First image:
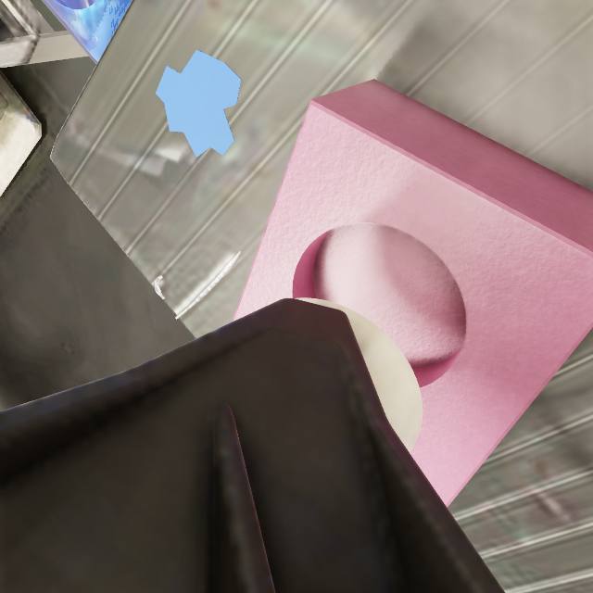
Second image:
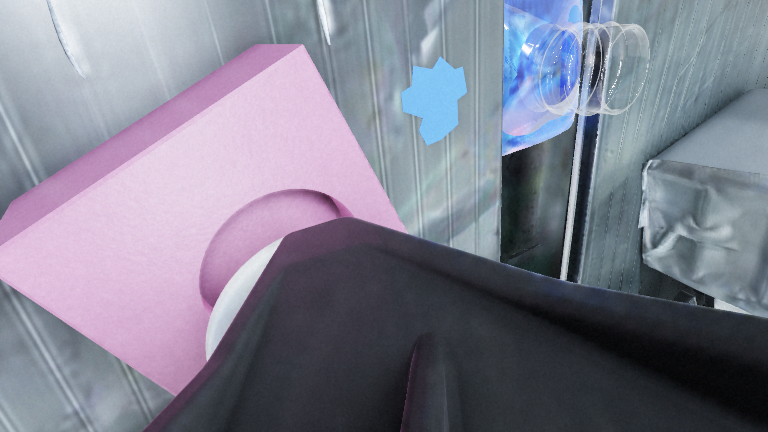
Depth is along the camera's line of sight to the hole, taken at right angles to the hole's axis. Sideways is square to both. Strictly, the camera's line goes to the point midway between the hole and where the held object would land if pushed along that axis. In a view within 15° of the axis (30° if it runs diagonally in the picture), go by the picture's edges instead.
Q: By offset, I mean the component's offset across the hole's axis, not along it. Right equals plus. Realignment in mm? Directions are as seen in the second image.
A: 2.5 mm
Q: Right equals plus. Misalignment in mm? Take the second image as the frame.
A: -2.5 mm
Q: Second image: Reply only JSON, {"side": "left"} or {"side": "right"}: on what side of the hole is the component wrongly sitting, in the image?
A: {"side": "left"}
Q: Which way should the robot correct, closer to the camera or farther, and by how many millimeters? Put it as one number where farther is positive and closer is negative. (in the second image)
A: +4.4 mm
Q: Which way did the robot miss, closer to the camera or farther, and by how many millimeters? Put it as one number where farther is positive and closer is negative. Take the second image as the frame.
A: -4.4 mm
